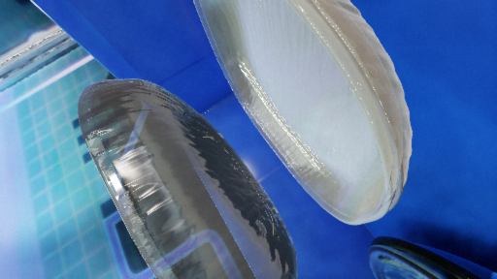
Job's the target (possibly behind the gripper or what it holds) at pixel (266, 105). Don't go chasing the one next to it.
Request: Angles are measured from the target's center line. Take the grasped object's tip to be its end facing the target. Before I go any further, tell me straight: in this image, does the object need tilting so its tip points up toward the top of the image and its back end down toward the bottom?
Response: No
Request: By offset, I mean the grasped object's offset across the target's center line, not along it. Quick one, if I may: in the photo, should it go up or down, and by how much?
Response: Up, 19 mm
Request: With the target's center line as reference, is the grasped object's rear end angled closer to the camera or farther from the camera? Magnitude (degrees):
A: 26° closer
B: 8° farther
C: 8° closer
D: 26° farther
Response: B
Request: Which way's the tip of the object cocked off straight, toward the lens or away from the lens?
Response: Toward
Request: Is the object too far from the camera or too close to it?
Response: Too far from the camera, by 11 mm.
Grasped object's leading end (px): (236, 166)
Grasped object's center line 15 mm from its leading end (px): (216, 182)
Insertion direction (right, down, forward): [0.83, -0.55, 0.09]
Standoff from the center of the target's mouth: 31 mm
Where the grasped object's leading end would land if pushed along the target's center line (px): (281, 136)
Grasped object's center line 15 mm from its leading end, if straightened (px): (214, 181)
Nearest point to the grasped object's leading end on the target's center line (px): (216, 137)
